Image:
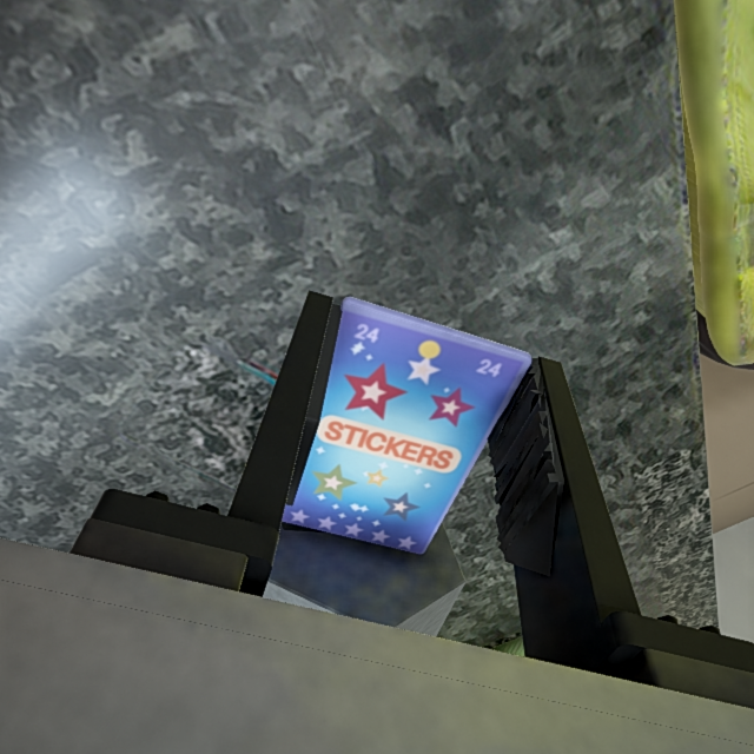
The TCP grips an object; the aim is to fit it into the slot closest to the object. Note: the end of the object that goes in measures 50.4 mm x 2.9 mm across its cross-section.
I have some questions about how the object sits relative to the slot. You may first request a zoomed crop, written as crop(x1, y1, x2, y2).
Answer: crop(170, 220, 520, 570)
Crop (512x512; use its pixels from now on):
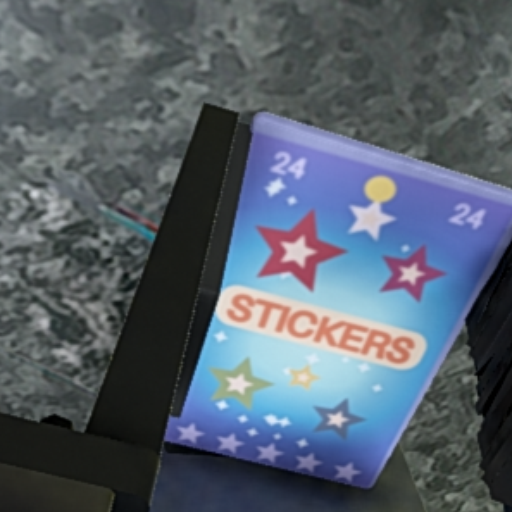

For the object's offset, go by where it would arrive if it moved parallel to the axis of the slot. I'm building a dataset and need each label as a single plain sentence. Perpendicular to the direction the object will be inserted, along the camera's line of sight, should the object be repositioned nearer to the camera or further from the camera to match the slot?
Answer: It should be repositioned further from the camera.

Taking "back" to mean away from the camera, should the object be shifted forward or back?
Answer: back

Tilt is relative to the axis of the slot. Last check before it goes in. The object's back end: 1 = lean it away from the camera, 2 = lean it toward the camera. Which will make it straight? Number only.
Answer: 1

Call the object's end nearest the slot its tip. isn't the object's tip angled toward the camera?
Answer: no

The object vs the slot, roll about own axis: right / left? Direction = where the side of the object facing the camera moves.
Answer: left
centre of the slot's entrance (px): (273, 453)
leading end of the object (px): (266, 462)
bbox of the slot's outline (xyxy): [163, 442, 374, 463]
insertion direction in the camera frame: [-0.29, 0.82, 0.50]
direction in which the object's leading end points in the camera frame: [-0.28, 0.77, 0.58]
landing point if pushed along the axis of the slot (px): (264, 467)
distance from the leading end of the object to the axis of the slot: 5.4 mm
